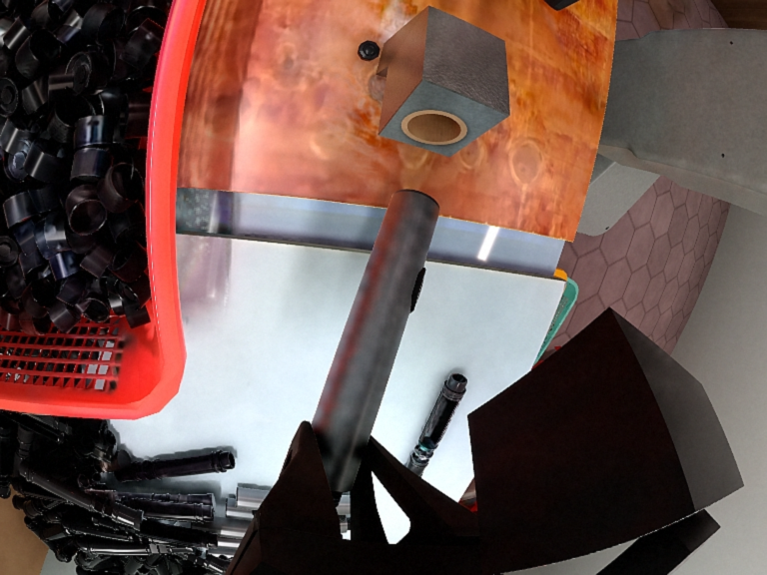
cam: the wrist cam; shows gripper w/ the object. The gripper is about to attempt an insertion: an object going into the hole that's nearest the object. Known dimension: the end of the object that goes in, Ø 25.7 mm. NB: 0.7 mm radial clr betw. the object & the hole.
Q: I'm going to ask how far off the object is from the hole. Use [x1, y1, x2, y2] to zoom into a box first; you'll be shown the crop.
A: [180, 10, 550, 380]
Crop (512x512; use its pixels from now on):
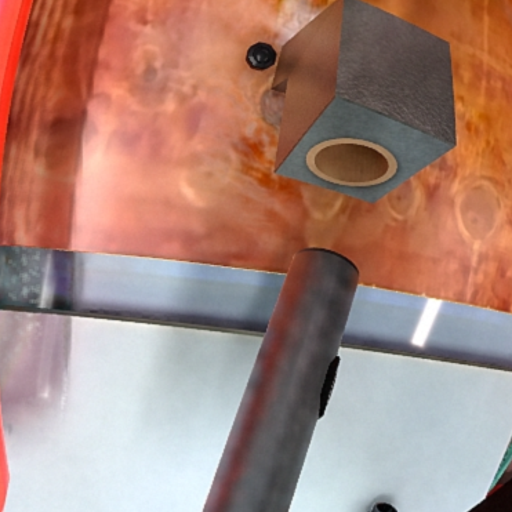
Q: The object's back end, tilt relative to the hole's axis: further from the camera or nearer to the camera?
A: Nearer
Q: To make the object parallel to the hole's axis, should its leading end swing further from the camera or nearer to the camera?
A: Nearer
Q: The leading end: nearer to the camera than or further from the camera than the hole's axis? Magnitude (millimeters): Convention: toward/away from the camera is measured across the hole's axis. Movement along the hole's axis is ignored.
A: Further, 15.8 mm
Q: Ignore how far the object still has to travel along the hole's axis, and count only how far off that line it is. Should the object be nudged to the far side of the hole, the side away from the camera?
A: No
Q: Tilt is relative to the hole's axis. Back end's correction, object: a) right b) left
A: a
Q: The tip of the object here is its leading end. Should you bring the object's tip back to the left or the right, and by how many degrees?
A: The left, 10.3°
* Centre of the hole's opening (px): (351, 164)
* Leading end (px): (326, 268)
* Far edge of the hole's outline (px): (349, 182)
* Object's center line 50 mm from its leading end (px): (285, 391)
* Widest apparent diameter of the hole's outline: 74 px
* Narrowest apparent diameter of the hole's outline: 38 px
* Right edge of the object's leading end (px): (359, 277)
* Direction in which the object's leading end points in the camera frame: [0.31, -0.91, 0.28]
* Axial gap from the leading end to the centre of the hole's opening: 36.5 mm
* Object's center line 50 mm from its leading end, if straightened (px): (311, 402)
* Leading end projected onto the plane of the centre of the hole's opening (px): (334, 183)
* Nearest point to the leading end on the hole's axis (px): (343, 254)
